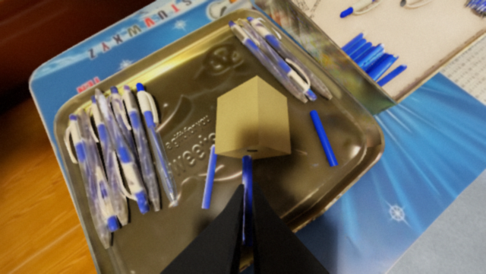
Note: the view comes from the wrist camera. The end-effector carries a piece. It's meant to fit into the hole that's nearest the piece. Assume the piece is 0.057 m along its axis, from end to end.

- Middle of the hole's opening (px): (252, 150)
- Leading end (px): (247, 155)
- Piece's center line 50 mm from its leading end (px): (247, 232)
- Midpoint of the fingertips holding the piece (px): (248, 190)
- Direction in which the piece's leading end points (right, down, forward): [0.00, -0.99, 0.14]
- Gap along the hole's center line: 4 mm
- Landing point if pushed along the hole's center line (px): (247, 149)
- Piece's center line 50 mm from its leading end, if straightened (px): (247, 237)
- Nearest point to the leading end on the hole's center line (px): (252, 156)
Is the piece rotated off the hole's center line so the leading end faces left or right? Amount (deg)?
0 deg
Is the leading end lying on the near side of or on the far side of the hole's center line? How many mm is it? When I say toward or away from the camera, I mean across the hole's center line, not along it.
Can't tell exactly from this view: probably between 13 mm to the near side and 2 mm to the far side. I'd look again from closer, or from another side.
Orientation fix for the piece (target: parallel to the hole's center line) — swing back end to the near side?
Yes
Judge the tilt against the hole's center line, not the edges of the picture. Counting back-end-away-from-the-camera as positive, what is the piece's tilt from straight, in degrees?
9 degrees
